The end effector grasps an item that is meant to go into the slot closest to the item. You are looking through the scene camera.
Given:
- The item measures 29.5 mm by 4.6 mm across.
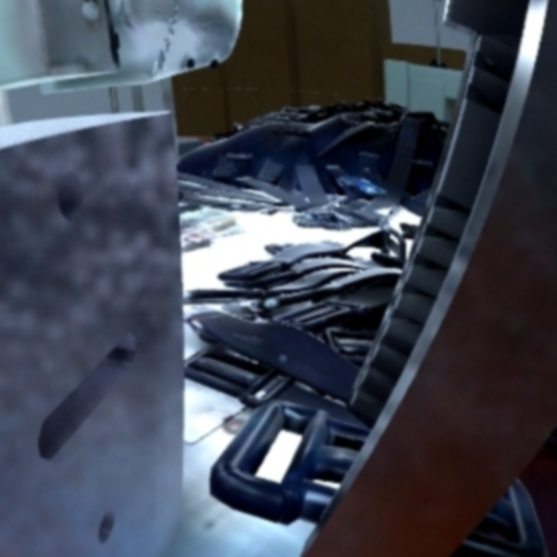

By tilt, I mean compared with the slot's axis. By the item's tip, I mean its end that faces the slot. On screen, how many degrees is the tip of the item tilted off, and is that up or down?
2°, up
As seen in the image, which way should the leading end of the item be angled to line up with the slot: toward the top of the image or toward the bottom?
bottom
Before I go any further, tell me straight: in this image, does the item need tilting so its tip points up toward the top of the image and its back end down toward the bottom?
No
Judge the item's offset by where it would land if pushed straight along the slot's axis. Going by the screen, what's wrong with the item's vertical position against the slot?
It's low
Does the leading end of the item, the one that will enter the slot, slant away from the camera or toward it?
away
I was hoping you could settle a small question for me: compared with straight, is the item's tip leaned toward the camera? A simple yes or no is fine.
No
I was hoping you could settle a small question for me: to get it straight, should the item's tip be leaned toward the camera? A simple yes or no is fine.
Yes
